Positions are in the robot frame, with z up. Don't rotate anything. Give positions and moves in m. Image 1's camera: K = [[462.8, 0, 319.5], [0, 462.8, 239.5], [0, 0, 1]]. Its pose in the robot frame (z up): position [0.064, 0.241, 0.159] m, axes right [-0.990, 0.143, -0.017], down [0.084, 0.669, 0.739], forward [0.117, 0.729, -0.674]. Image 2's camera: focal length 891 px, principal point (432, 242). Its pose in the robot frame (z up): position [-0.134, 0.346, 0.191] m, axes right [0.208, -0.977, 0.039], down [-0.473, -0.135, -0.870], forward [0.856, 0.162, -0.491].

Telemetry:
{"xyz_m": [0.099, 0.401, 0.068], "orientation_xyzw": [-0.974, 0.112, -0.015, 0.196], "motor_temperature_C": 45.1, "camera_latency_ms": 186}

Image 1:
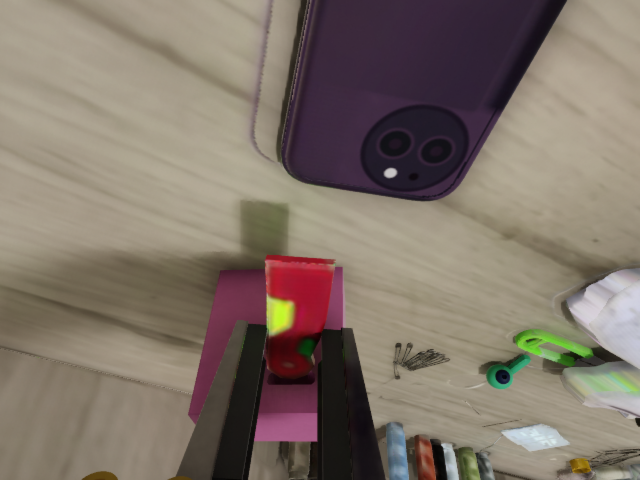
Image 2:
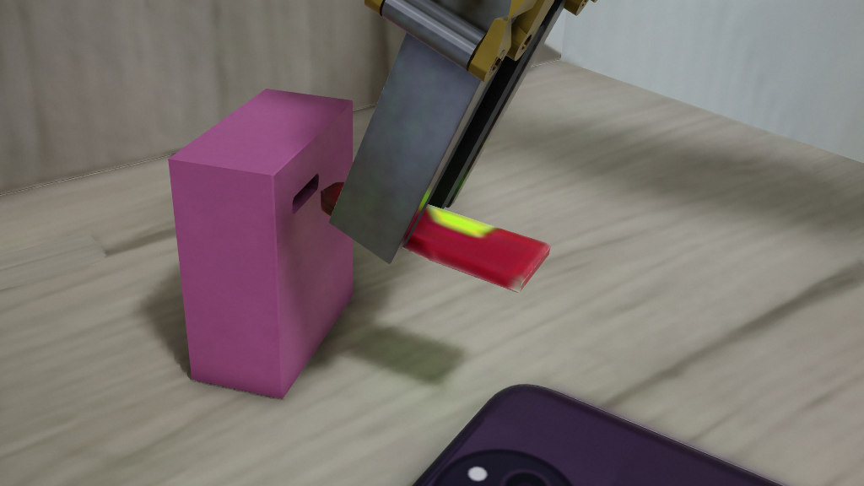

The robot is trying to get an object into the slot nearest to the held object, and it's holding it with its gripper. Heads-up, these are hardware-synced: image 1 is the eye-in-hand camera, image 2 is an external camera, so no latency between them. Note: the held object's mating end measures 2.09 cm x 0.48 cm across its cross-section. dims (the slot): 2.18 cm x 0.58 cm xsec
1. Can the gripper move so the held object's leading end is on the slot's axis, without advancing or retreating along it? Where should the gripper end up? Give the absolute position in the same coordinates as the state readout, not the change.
[0.099, 0.401, 0.066]

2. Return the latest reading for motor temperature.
45.1 C
